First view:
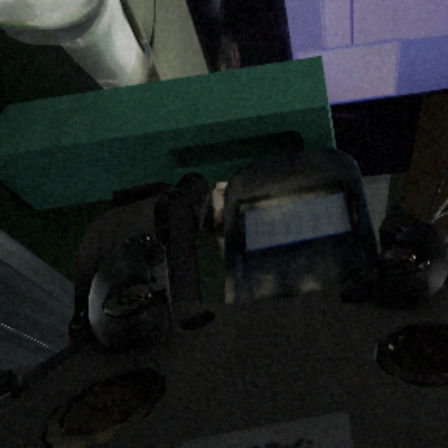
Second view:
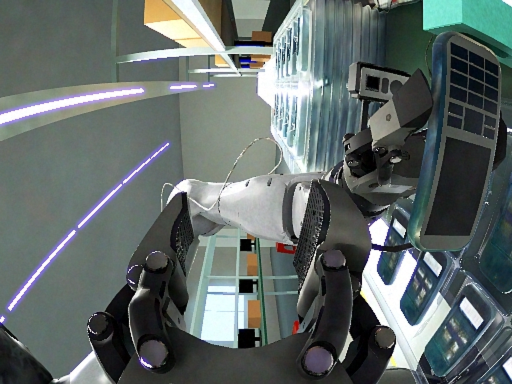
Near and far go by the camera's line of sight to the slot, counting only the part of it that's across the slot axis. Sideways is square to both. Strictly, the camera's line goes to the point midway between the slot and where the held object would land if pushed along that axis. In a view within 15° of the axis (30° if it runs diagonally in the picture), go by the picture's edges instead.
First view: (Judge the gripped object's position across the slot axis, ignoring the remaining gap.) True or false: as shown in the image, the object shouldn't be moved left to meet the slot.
False
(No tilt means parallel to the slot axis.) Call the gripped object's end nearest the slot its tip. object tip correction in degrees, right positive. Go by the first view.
4
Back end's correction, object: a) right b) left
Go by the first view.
b
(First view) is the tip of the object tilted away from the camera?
no
